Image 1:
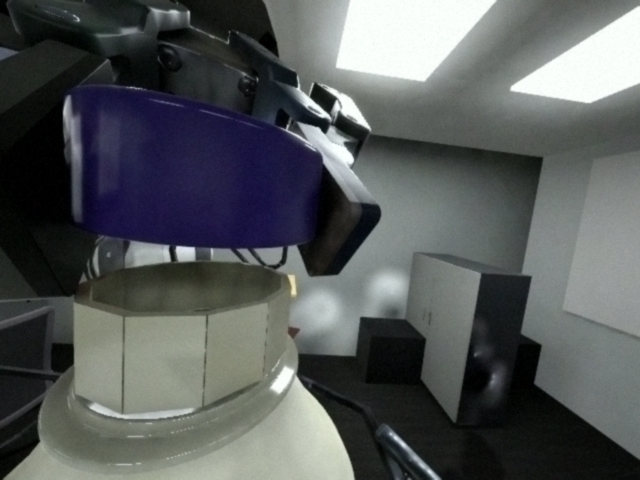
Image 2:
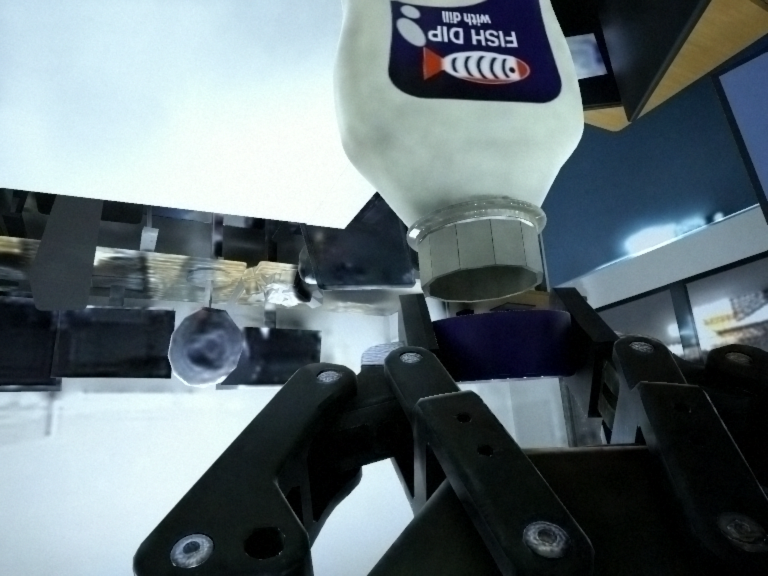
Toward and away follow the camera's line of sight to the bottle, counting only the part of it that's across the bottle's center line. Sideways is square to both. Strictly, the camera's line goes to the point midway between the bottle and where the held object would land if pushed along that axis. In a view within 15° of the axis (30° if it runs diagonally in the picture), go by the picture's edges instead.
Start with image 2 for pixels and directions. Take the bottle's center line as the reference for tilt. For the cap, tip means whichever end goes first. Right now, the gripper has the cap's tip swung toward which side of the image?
Right
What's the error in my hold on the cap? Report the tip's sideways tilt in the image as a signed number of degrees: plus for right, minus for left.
2°
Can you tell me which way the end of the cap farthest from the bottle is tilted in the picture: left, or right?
Left
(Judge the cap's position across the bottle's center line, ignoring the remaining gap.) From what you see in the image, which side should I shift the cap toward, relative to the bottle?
The left
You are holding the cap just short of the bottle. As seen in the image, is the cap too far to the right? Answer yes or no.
Yes
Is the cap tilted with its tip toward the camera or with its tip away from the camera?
It's tilted 6° with its tip toward the camera.
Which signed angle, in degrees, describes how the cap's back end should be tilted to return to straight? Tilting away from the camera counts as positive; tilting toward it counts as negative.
-6°
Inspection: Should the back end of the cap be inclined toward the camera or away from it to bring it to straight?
The back end should be inclined 6° toward the camera.
